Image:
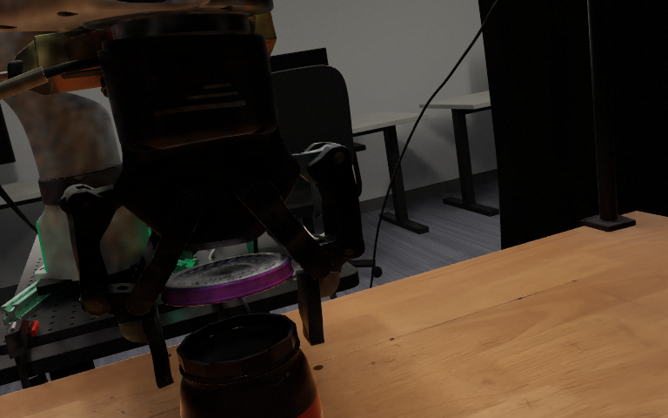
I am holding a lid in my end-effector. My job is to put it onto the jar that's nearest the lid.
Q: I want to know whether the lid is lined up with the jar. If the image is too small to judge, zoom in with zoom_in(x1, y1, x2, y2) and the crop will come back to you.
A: zoom_in(110, 198, 330, 418)
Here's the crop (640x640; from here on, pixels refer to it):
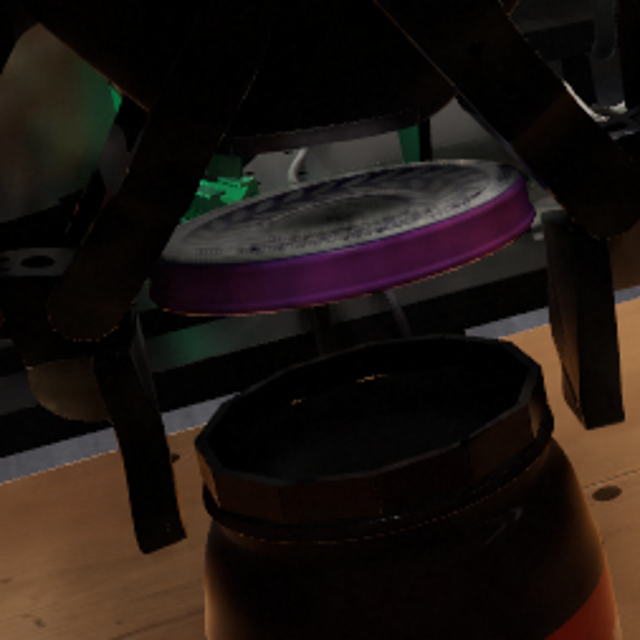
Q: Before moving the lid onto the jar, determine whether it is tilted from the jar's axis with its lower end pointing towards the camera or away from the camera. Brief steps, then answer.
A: If it were straight, the lid would be seen about 73° from end-on
It's seen about 77° from end-on
Its rear end leans 77 - 73 = 4° away from the camera, so its lower end points towards the camera
Final answer: towards
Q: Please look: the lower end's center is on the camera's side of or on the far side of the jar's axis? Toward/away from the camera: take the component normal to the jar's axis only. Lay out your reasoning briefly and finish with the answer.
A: Lower end at (345, 252), jar at (369, 402)
Gap along the axis ≈ 25.7 mm
Pushed straight on, it lands at (374, 389)
Its miss has a component of 11.4 px away from the camera
Scale that way ≈ 2.13 px/mm
Offset = 11.4 / 2.13 = 5.4 mm
Final answer: far side
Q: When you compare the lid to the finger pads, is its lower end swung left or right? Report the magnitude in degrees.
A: 0 deg
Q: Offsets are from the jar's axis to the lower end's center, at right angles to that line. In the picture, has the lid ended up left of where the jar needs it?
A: No
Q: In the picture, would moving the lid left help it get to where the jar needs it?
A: Yes
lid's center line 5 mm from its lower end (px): (340, 225)
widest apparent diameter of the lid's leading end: 394 px
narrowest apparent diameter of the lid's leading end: 85 px
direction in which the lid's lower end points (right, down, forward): [0.17, 0.98, 0.14]
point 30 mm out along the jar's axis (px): (336, 240)
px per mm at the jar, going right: 5.9
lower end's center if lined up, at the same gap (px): (341, 263)
